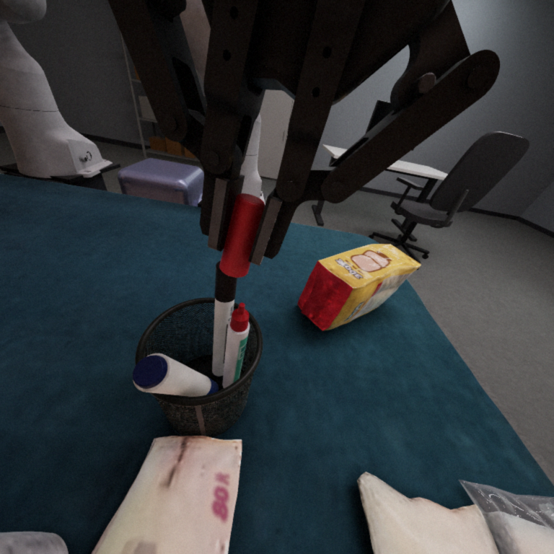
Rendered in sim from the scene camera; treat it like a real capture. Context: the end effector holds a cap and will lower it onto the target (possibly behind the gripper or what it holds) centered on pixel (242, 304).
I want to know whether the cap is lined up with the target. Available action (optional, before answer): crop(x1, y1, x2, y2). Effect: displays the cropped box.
crop(160, 200, 280, 320)
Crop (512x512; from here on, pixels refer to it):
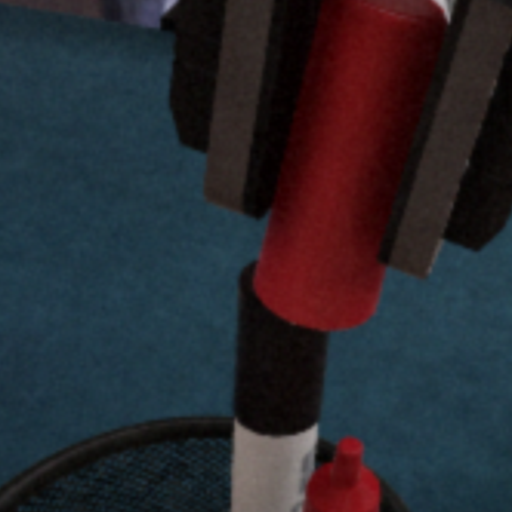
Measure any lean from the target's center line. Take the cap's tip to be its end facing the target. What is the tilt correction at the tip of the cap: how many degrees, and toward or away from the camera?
3° away from the camera
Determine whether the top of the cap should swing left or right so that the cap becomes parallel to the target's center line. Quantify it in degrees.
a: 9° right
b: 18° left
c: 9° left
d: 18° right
c
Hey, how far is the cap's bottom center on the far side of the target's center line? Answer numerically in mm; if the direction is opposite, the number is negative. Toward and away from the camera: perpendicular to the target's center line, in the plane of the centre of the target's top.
3.9
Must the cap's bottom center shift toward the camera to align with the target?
yes
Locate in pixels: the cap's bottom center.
[316, 292]
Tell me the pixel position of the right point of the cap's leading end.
[377, 304]
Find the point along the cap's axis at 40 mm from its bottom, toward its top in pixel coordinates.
[382, 24]
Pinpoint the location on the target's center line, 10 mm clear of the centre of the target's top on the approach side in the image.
[354, 400]
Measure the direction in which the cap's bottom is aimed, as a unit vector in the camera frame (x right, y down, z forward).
[-0.31, 0.77, 0.56]
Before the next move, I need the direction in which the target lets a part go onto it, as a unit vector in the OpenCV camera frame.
[-0.17, 0.76, 0.63]
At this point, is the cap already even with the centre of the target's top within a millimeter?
no
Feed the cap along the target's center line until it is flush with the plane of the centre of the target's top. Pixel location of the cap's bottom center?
[309, 425]
